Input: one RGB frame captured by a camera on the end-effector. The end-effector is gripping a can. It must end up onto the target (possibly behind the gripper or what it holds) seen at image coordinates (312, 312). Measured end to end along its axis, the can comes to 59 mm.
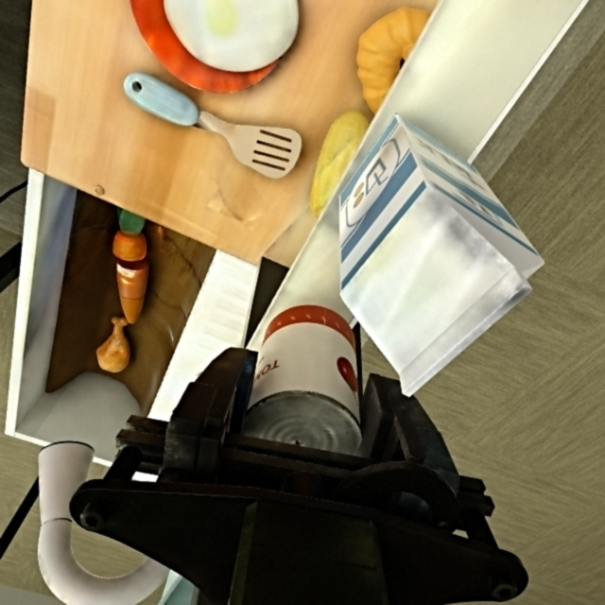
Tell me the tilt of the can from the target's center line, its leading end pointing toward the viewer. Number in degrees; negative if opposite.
-6.8

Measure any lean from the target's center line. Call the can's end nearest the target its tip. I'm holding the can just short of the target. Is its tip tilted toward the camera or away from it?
Away from the camera.

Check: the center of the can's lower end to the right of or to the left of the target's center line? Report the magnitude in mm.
0 mm

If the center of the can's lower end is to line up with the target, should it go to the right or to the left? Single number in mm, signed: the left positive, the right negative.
0
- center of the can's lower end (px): (309, 344)
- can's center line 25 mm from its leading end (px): (306, 379)
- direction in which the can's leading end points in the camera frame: [0.06, -0.49, 0.87]
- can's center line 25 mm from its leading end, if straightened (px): (305, 384)
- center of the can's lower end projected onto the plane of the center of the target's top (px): (312, 312)
